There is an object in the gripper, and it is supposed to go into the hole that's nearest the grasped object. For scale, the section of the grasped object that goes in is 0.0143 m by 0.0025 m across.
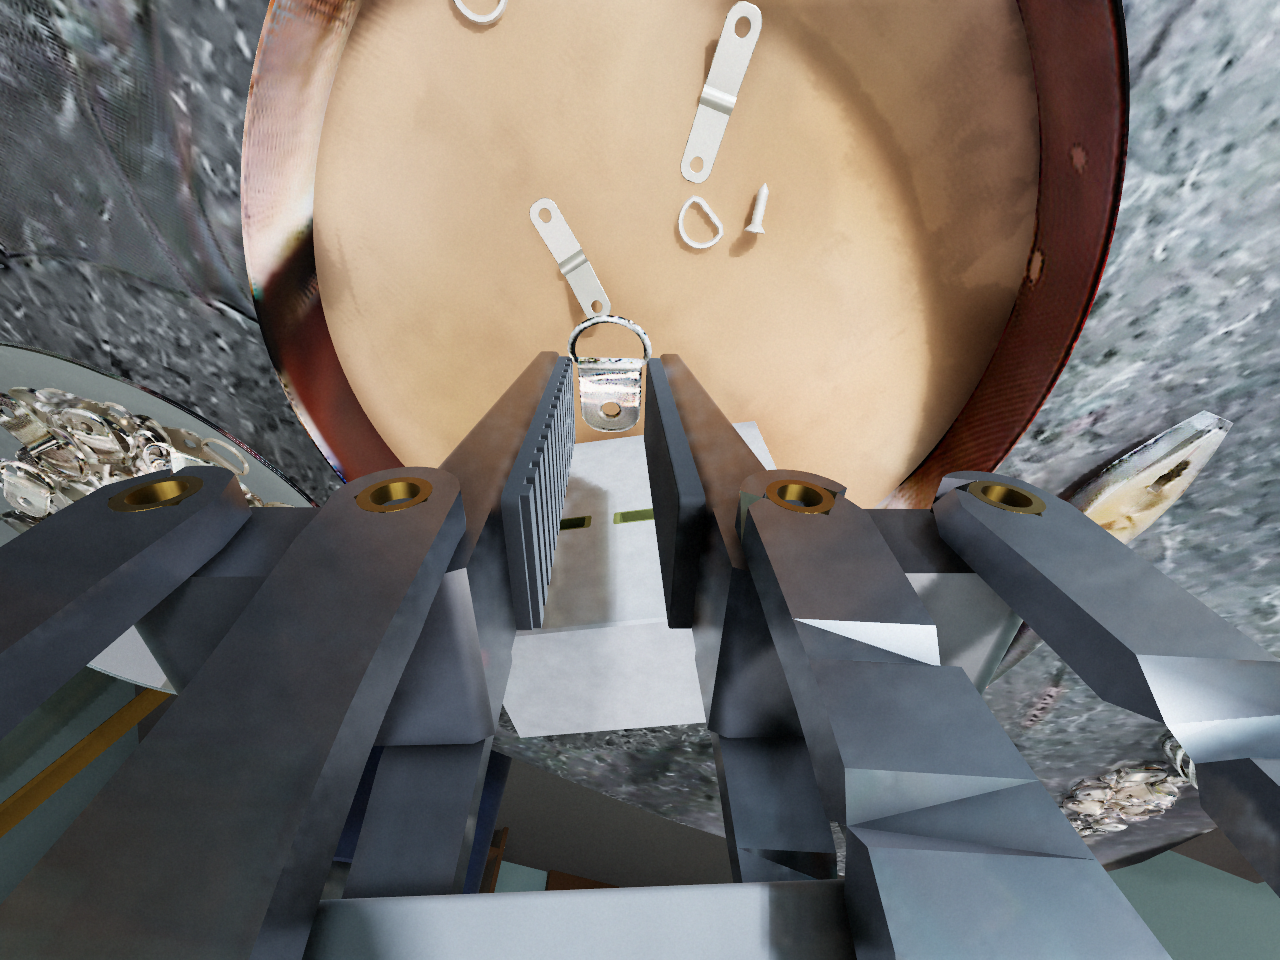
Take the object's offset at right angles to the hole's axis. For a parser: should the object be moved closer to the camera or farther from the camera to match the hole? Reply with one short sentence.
It should be moved closer to the camera.
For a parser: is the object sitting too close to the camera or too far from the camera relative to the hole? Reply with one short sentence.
It is too far from the camera.
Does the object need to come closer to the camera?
Yes.
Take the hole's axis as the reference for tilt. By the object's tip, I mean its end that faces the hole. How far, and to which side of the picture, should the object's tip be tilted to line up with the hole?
8° to the right
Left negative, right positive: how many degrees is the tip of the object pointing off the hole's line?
-8°
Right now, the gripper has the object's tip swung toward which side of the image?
Left
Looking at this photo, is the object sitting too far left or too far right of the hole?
It's sitting too far left.
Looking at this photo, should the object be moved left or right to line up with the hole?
It should be moved right.
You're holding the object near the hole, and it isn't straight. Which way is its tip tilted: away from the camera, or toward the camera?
away
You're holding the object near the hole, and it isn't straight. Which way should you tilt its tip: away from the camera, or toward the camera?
toward
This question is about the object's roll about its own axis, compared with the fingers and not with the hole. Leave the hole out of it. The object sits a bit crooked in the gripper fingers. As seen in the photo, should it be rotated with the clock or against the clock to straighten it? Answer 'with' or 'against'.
against
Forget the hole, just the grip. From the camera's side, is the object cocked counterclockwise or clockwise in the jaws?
clockwise
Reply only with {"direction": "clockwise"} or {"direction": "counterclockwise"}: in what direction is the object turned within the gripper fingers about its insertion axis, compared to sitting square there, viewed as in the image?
{"direction": "clockwise"}
